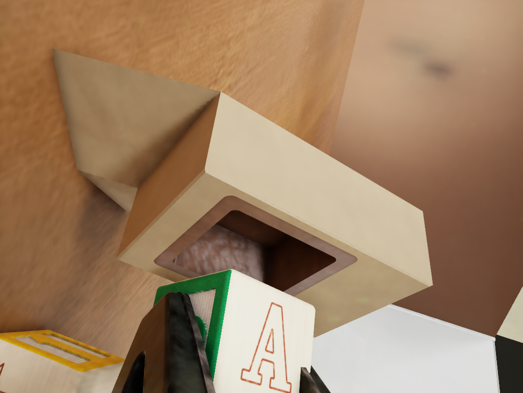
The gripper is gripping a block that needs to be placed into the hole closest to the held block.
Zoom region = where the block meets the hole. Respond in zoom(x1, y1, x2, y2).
zoom(100, 73, 420, 393)
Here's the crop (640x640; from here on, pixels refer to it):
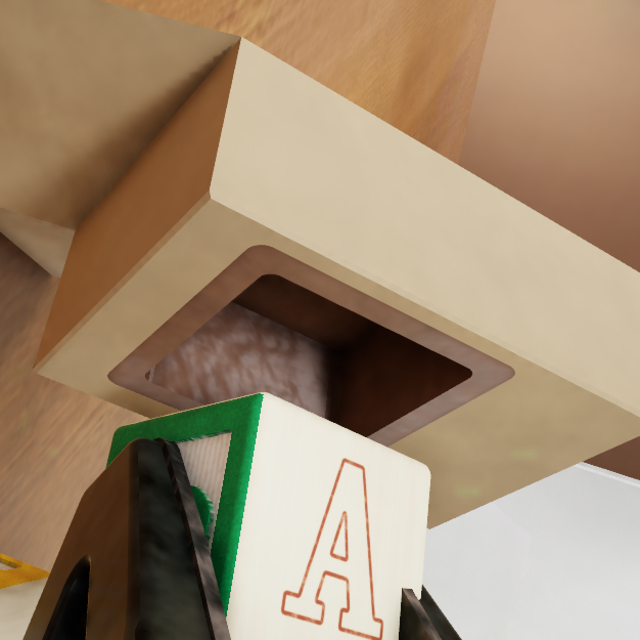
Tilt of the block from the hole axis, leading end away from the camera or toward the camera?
toward
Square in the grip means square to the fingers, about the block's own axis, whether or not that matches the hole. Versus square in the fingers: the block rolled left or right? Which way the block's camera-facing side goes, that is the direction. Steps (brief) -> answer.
Across its leading end, its midline runs from [181, 406] to [352, 477]
Square in the fingers, that would run from [170, 409] to [364, 475]
So it's rolled about 9° right
=> right
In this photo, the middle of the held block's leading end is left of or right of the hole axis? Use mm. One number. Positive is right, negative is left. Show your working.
Leading end at [272, 444], hole at [304, 375]
Gap along the axis ≈ 7.3 mm
Pushed straight in, it lands at [278, 394]
Its miss has a component of 22.6 px left
Scale that way ≈ 7.59 px/mm
Offset = 22.6 / 7.59 = 3.0 mm
=> -3.0
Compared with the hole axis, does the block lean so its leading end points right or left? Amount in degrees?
right, 2 deg
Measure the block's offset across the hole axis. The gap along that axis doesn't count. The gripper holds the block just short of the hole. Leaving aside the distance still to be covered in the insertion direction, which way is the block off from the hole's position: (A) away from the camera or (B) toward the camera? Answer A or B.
A
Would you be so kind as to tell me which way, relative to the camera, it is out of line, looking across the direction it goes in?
Away from the camera
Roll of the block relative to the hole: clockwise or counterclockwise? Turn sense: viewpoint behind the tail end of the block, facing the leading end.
clockwise
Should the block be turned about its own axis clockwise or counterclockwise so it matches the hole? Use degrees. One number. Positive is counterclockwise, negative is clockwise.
11
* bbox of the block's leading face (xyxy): [111, 385, 437, 487]
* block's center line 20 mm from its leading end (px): [247, 604]
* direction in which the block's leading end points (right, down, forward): [0.13, -0.87, 0.47]
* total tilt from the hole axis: 11 deg
